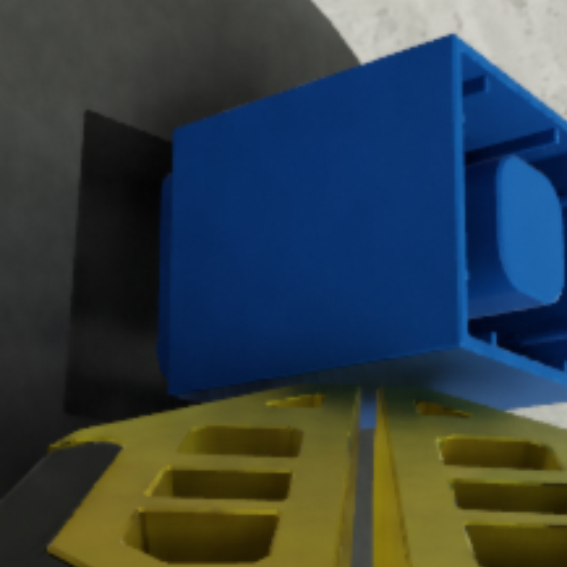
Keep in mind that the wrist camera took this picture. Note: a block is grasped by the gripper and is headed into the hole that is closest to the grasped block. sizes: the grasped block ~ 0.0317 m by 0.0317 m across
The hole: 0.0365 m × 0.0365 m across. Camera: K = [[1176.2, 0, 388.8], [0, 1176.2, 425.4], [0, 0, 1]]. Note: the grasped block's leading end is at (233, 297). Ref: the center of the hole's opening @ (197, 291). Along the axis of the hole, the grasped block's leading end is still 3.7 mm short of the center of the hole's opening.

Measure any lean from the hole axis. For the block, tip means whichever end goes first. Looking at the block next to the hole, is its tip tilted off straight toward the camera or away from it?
Its tip is tilted off toward the camera.
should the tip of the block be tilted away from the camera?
yes
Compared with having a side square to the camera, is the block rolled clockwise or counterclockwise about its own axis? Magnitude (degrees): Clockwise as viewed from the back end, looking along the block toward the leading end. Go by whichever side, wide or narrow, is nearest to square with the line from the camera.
clockwise, 21 deg
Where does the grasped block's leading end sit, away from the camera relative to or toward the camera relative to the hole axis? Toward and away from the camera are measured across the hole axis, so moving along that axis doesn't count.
away
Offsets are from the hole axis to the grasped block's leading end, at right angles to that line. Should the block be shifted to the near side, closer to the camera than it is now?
Yes
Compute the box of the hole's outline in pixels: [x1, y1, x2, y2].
[63, 108, 305, 451]
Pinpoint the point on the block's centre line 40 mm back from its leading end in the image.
(511, 234)
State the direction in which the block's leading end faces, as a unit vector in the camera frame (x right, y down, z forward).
[-0.82, 0.11, 0.56]
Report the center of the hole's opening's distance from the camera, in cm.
15.2 cm
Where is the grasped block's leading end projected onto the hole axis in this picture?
(216, 287)
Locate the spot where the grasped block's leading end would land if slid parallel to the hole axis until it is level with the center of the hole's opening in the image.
(214, 301)
